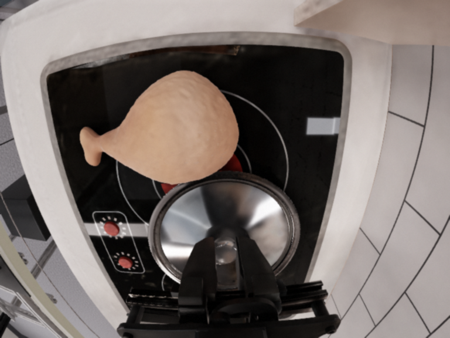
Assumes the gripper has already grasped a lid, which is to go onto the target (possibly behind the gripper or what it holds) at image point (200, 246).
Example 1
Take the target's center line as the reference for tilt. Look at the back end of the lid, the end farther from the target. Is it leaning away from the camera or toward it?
Toward it
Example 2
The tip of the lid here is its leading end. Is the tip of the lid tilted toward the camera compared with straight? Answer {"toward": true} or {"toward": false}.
{"toward": false}
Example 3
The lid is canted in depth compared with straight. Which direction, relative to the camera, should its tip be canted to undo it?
Toward the camera
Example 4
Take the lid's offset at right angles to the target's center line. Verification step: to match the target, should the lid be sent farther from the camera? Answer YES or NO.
YES
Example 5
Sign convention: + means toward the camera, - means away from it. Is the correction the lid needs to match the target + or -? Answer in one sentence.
The correction is -.
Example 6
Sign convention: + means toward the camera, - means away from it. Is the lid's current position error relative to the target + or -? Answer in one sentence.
The error is +.
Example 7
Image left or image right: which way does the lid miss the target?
Image right
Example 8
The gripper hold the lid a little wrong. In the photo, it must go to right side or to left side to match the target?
Left side
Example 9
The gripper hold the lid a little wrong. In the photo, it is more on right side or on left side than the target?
Right side
